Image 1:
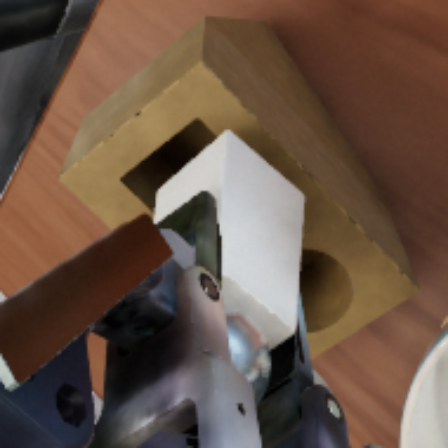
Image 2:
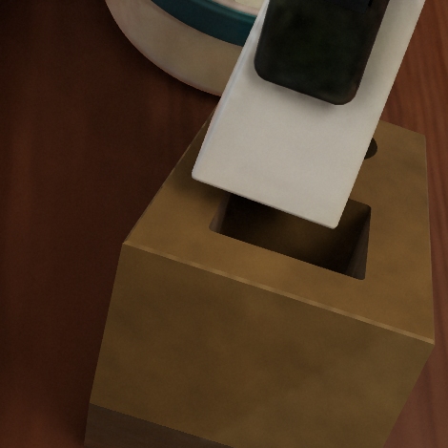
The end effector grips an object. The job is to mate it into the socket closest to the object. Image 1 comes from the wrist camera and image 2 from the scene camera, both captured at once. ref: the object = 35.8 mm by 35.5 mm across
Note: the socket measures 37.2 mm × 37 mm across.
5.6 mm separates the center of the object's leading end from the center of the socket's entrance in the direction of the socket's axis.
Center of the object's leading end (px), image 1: (230, 192)
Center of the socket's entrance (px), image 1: (193, 184)
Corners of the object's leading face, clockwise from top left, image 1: (156, 189), (228, 126), (306, 194), (231, 253)
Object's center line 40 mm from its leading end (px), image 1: (222, 279)
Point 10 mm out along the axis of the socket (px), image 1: (192, 201)
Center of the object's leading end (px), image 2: (269, 171)
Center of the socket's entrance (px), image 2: (297, 216)
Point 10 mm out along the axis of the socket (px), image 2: (309, 182)
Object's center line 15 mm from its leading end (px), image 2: (291, 119)
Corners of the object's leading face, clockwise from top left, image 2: (212, 117), (336, 164), (335, 232), (188, 179)
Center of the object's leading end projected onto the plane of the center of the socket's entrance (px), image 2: (263, 190)
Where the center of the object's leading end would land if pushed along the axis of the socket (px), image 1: (229, 183)
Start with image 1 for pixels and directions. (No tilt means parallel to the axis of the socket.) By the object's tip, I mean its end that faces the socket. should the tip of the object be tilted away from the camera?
yes
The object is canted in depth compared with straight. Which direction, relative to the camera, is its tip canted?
Toward the camera
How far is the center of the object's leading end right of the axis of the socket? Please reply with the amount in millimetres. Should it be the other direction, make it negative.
12
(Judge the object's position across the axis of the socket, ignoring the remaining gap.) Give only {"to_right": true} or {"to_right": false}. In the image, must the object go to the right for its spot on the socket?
{"to_right": false}
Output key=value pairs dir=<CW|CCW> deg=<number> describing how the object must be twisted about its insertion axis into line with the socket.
dir=CW deg=5.1
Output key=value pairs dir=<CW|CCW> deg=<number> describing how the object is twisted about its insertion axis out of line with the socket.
dir=CCW deg=5.1
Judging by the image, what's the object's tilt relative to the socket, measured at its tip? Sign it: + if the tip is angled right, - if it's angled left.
3.4°
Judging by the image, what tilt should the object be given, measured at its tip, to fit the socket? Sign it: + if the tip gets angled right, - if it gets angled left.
-3.4°
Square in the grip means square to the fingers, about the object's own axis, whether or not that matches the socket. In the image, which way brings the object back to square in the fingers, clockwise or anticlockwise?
clockwise
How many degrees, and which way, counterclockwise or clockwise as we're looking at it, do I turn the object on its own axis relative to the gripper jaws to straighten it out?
5.4 degrees clockwise
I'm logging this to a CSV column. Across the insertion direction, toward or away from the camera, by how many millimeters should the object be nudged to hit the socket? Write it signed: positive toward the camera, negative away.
-1
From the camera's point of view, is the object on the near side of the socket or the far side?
The near side.
